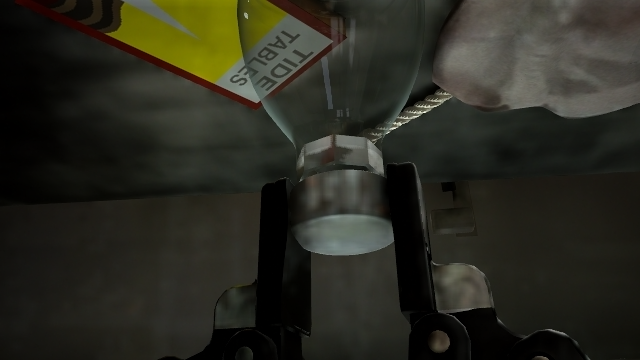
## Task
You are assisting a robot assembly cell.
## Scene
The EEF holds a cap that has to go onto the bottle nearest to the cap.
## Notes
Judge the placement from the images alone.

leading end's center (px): (343, 196)
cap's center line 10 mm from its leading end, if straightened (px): (345, 230)
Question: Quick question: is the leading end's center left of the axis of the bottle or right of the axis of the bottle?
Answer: right
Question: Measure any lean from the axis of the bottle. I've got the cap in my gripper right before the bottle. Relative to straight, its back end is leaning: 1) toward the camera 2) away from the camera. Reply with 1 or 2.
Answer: 1
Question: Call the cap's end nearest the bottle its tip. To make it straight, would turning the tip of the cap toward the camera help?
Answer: Yes
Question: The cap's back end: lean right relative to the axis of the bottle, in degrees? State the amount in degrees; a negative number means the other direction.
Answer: 0
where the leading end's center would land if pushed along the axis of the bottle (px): (342, 177)
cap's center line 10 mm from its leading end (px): (345, 230)
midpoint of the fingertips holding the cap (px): (343, 187)
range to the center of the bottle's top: 14.4 cm
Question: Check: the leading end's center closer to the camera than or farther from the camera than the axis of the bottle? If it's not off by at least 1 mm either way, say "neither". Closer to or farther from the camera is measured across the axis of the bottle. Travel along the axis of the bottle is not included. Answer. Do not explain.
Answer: closer
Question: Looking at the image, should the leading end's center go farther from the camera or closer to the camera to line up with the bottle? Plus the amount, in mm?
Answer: 3 mm farther
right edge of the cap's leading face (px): (398, 194)
